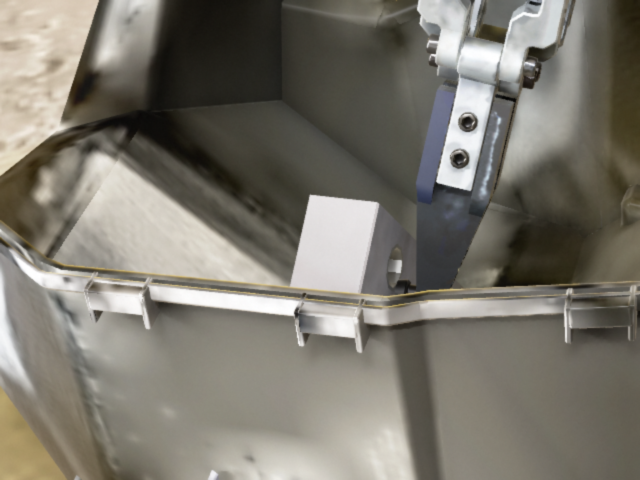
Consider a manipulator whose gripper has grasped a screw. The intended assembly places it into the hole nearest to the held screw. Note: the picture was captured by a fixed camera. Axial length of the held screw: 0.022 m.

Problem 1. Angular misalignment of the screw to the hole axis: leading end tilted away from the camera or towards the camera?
Towards
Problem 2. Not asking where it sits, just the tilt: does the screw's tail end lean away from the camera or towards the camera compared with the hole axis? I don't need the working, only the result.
Away
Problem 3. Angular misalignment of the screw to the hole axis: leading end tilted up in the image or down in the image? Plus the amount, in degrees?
1 degree down
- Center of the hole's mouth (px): (394, 267)
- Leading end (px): (397, 291)
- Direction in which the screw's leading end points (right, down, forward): [-0.95, -0.09, 0.29]
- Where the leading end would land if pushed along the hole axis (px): (394, 290)
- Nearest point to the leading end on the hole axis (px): (398, 268)
